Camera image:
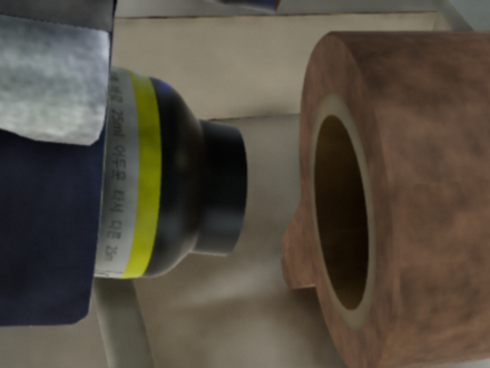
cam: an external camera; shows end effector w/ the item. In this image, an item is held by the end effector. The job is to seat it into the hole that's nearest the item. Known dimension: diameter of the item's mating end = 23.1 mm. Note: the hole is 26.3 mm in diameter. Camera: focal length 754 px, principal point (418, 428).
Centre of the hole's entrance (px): (339, 216)
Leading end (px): (227, 191)
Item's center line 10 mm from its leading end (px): (145, 180)
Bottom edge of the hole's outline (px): (348, 310)
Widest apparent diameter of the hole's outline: 197 px
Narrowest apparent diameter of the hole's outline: 50 px
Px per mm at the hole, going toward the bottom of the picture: 7.5
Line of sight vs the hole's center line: 75°
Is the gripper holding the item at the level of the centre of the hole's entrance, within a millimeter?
No
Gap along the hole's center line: 15.2 mm
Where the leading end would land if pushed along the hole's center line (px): (341, 183)
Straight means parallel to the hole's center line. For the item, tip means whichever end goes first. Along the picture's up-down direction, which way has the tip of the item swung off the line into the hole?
Downward
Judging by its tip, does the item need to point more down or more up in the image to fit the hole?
up
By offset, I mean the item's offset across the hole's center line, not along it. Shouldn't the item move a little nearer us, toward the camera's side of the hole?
No
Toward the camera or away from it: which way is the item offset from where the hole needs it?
Toward
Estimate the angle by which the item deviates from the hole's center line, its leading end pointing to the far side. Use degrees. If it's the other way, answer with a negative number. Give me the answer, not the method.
10
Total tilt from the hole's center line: 15°
